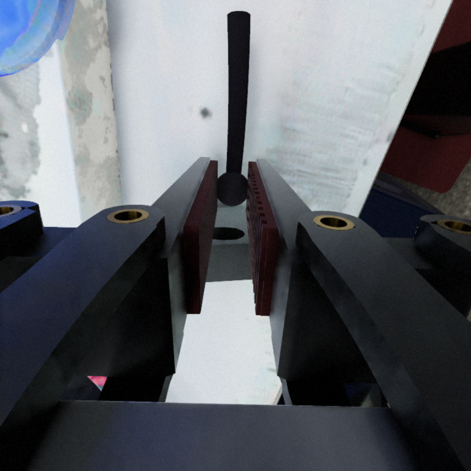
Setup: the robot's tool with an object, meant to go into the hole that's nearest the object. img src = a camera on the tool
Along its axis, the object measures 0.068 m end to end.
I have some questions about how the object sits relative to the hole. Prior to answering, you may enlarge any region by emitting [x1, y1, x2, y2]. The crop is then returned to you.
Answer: [100, 20, 350, 270]
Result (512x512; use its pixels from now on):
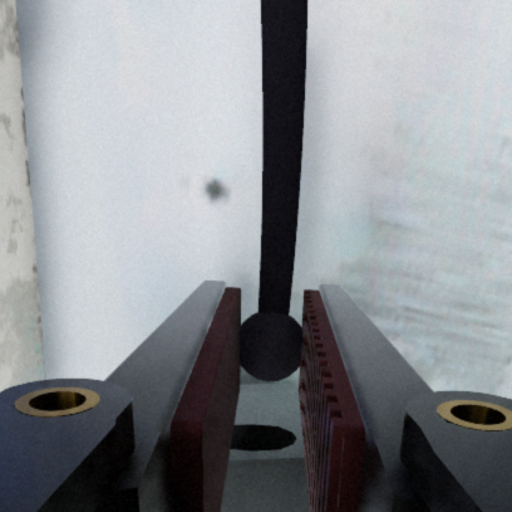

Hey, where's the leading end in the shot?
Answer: x=269, y=381

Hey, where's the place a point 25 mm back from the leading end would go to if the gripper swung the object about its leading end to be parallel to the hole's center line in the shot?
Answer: x=272, y=254

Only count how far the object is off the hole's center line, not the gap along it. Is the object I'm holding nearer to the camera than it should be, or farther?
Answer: It's nearer than it should be.

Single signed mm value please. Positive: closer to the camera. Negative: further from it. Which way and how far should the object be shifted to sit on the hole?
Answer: -2.1

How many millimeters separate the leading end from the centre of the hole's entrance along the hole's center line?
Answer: 13.3 mm

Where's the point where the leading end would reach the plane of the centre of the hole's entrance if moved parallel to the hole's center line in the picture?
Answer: x=268, y=441

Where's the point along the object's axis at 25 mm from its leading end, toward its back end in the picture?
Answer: x=272, y=254

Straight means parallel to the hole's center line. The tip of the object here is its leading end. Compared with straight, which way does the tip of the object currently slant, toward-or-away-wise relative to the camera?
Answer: Toward the camera

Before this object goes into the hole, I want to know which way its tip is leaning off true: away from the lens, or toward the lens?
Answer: Toward the lens

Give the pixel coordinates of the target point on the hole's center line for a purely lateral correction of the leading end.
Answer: x=253, y=378

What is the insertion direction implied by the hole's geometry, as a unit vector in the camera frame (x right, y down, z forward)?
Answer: [-0.03, 0.92, 0.39]

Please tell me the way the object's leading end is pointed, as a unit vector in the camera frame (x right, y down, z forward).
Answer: [-0.03, 0.93, 0.35]

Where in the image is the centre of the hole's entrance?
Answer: x=252, y=437
